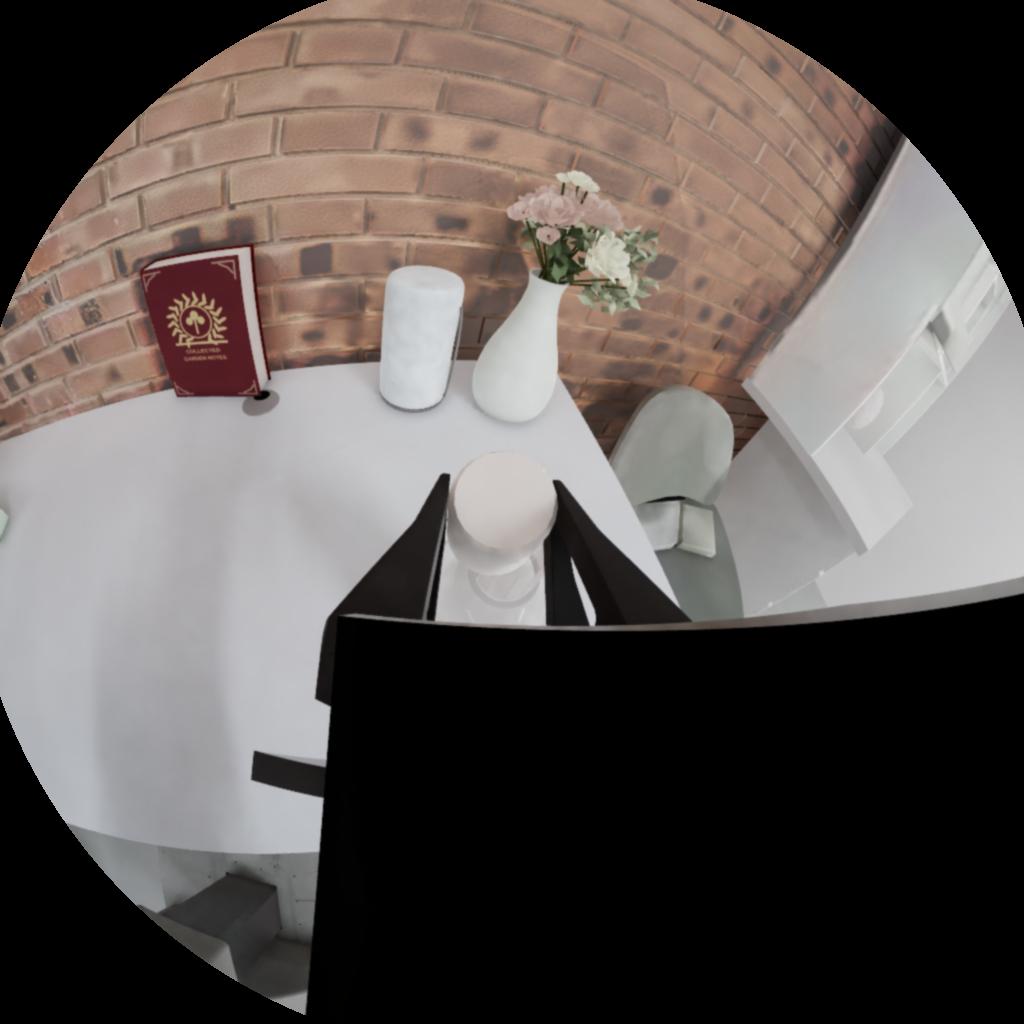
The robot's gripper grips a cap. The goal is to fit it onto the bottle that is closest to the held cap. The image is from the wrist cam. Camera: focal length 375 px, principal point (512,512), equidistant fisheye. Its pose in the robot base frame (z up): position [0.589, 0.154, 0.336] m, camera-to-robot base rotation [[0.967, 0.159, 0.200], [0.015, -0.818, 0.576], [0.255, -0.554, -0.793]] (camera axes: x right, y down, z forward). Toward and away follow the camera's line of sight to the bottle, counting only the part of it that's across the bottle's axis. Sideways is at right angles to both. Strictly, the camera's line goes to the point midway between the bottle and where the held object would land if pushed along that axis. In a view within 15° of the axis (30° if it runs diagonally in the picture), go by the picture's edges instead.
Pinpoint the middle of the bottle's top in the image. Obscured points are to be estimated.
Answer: (520,545)
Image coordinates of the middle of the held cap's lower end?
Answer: (493,527)
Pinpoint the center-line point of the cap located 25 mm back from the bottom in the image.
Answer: (503,503)
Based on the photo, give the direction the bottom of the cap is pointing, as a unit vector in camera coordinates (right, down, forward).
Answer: [-0.17, 0.35, 0.92]
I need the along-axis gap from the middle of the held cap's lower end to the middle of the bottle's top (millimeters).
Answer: 16.2 mm
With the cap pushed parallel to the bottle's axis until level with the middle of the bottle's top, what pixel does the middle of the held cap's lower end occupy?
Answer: (485,547)
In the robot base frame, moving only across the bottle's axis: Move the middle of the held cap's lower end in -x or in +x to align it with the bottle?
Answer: +x
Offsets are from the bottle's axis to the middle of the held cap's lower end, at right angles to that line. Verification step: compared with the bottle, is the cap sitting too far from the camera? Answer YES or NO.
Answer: NO
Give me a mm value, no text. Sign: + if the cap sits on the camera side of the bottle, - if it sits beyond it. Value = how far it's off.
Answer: 8.9
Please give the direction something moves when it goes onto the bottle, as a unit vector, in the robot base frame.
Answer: [0.00, 0.00, -1.00]
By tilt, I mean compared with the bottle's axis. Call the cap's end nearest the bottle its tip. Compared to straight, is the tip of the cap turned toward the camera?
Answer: No
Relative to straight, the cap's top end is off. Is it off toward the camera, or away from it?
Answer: toward
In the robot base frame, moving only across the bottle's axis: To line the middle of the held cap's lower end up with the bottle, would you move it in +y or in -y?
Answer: +y
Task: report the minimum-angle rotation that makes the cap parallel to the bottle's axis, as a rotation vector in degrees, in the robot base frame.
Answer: [-14, 4, 0]
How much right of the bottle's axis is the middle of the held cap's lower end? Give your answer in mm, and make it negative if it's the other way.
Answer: -12.9
